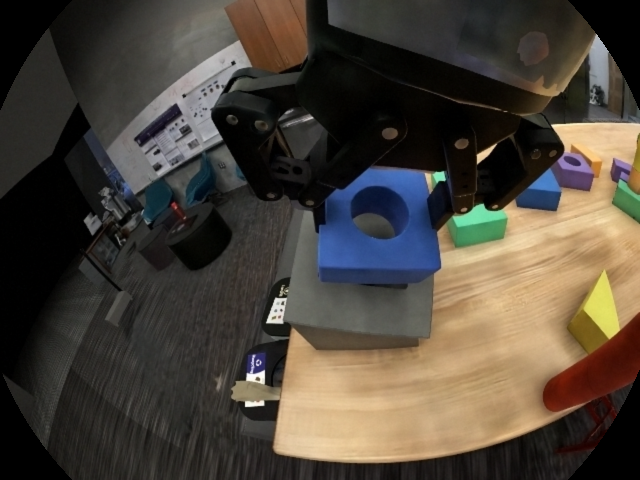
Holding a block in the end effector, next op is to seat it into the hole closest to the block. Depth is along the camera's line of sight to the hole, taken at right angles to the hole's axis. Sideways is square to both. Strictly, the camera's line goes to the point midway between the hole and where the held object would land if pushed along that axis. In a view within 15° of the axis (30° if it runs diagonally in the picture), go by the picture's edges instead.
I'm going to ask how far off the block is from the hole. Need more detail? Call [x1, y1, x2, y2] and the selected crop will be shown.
[230, 150, 440, 360]
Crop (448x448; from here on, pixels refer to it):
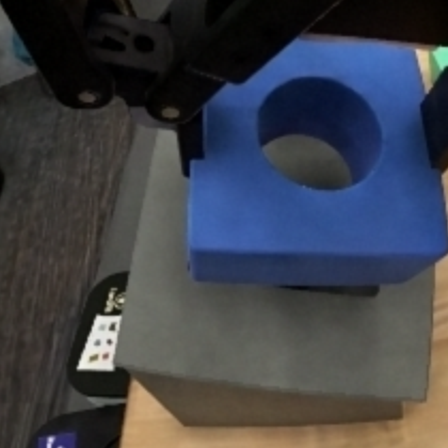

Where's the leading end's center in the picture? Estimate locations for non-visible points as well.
(299,182)

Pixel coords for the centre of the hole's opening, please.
(293,195)

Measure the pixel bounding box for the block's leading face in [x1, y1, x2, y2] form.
[189, 91, 407, 285]

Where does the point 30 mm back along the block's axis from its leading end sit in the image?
(315,143)

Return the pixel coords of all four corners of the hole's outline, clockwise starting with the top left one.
(213,103), (383,127), (379,299), (185,274)

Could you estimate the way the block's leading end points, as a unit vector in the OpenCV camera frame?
[0.03, 0.39, 0.92]

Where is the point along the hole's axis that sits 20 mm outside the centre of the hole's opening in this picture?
(302,177)

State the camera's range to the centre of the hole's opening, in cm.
21.0 cm

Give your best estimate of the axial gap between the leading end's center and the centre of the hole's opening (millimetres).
25.4 mm

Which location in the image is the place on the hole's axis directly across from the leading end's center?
(304,171)

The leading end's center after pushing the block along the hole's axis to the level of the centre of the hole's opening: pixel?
(289,206)

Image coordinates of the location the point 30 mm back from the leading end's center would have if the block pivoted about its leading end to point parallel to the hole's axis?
(315,145)

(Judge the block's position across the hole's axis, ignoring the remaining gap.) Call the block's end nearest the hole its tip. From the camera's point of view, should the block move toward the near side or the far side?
Toward the far side.

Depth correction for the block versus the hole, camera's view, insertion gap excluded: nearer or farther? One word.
farther

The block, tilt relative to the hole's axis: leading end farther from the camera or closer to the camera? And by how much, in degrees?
closer, 2 degrees

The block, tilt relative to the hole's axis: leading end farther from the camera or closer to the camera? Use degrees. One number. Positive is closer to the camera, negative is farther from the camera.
2

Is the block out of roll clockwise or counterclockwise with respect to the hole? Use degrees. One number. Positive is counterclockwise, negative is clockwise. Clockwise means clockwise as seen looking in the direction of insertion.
6

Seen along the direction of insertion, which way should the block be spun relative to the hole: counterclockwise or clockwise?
It should be spun clockwise.

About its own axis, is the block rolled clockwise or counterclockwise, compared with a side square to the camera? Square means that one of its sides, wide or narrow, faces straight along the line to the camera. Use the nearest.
counterclockwise
